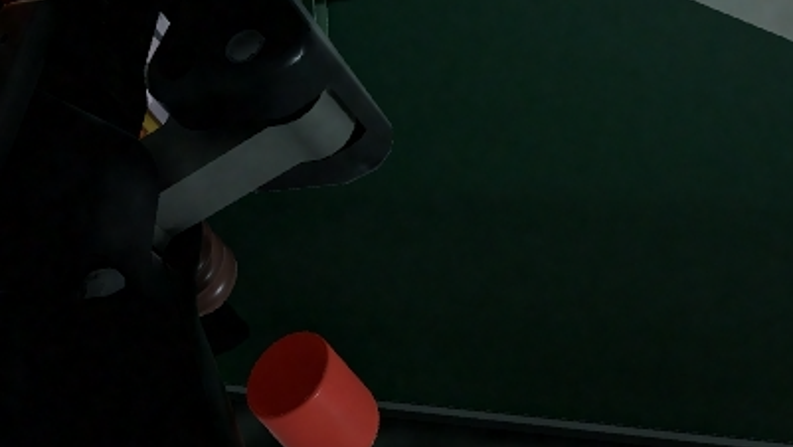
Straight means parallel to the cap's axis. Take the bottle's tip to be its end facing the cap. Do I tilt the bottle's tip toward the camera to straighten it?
Yes.

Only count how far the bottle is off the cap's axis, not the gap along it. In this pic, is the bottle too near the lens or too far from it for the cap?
Too far
